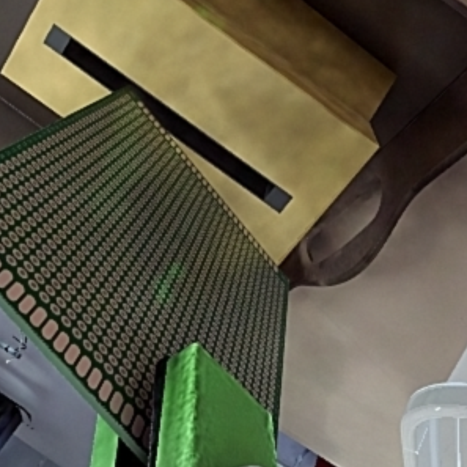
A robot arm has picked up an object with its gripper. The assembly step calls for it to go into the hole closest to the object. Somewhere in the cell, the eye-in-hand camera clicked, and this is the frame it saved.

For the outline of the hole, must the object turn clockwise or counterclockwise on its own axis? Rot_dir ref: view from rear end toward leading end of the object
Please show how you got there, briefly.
Across its leading end, its midline runs from (126, 86) to (287, 282)
Matched to the hole, that would run from (105, 111) to (311, 261)
So it's rolled about 15° clockwise
Answer: Counterclockwise

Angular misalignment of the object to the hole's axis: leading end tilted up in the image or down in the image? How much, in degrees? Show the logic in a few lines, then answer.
Leading end at (209, 187)
50 mm back along its center line: (180, 242)
If it were straight, that would be at (181, 244)
The difference has a component of 2.5 px up in the image
At about 3.8 px/mm, that's 2.5 / 3.8 = 0.7 mm
Its rear end leans asin(0.7 / 50) = 1° that way, so its leading end points down in the image
Answer: Down, 1 degree

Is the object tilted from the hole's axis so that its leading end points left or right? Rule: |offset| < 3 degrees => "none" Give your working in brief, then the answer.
Leading end at (209, 187)
50 mm back along its center line: (180, 242)
If it were straight, that would be at (181, 244)
The difference has a component of 0.3 px left
At about 4.03 px/mm, that's 0.3 / 4.03 = 0.1 mm
Its rear end leans asin(0.1 / 50) = 0° that way
Answer: none

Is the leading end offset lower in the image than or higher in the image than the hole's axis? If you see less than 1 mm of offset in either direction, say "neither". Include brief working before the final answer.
Leading end at (209, 187), hole at (169, 120)
Gap along the axis ≈ 22.8 mm
Pushed straight in, it lands at (218, 168)
Its miss has a component of 45.9 px down in the image
Scale that way ≈ 2.88 px/mm
Offset = 45.9 / 2.88 = 15.9 mm
Answer: Lower
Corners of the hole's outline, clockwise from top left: (70, 37), (275, 185), (263, 200), (61, 54)
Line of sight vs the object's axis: 18 degrees
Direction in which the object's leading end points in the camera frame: [0.19, -0.35, 0.92]
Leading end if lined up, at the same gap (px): (154, 134)
